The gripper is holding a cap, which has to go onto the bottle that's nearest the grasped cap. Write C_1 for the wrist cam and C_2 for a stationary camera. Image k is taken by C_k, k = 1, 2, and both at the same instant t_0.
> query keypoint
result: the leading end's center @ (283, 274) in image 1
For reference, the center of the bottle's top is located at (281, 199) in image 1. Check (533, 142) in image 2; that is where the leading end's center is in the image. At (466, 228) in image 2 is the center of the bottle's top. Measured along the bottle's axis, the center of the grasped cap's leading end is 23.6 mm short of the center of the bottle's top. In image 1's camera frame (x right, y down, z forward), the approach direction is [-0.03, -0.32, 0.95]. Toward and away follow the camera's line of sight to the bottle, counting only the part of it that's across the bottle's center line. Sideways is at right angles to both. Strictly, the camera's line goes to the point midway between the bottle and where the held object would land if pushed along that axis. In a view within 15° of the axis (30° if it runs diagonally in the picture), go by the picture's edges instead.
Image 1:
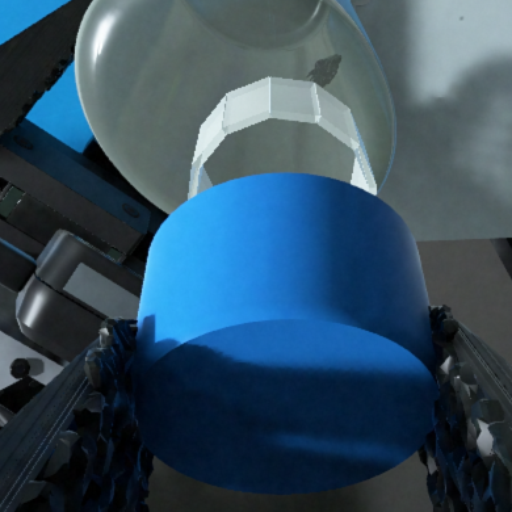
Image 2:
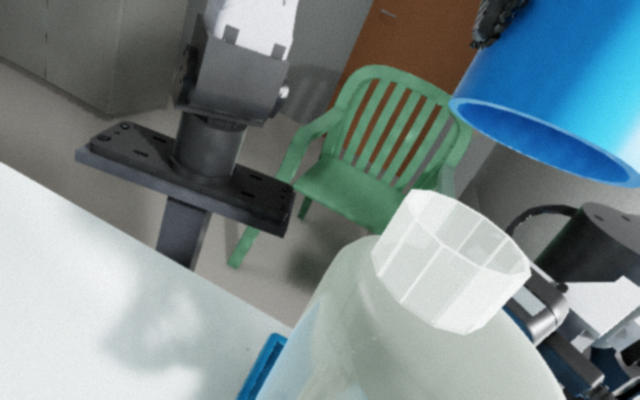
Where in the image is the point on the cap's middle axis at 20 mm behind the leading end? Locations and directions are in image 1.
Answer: (286, 405)
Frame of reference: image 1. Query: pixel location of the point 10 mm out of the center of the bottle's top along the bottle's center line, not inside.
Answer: (283, 228)
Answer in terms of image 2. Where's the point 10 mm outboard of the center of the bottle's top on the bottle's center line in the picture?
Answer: (492, 194)
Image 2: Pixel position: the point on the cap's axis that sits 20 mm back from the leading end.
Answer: (592, 50)
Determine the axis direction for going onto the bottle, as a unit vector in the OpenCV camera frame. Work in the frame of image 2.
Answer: [-0.39, 0.80, 0.47]
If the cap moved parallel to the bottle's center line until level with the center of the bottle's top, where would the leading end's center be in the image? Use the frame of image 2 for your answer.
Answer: (467, 229)
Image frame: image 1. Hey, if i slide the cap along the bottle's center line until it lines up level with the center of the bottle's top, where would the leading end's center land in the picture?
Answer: (280, 197)
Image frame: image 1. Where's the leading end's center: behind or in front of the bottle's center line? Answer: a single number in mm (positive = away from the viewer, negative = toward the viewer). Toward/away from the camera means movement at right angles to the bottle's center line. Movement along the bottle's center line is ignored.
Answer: -0.3
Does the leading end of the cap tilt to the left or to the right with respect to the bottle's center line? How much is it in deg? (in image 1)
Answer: right, 1 degree
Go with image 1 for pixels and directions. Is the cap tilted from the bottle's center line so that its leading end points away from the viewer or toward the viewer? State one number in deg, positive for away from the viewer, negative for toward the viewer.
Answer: -17
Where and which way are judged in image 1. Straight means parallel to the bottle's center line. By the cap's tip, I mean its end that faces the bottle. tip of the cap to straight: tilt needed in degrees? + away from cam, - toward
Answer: +17°
